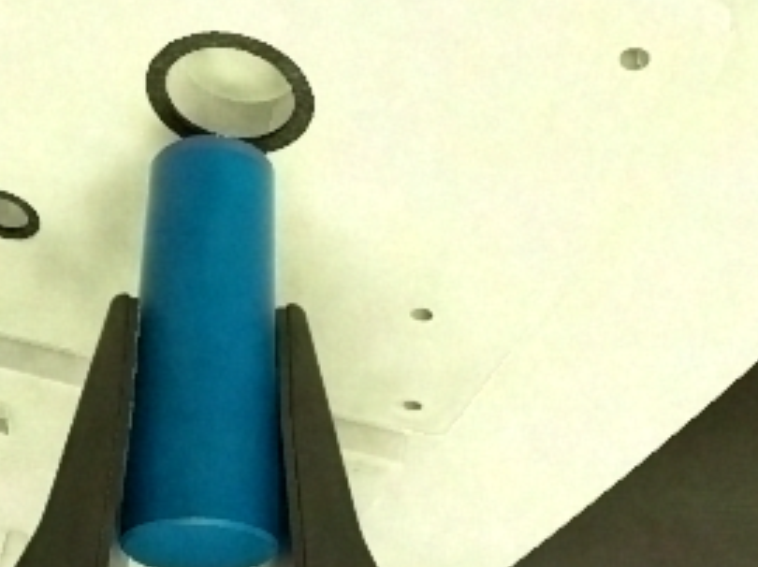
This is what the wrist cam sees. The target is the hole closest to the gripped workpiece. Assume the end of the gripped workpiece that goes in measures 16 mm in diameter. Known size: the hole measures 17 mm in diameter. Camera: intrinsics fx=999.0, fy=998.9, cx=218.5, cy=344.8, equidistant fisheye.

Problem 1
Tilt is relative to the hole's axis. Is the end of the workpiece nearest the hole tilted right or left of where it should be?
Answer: left

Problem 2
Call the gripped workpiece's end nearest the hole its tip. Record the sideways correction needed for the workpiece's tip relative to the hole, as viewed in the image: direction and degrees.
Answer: Right, 9.7°

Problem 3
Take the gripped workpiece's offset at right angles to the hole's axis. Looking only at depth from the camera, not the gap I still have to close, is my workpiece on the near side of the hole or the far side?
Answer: It's on the far side.

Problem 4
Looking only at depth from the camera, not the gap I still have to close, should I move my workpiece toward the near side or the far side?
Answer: Toward the near side.

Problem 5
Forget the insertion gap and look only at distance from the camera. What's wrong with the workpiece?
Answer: Too far from the camera.
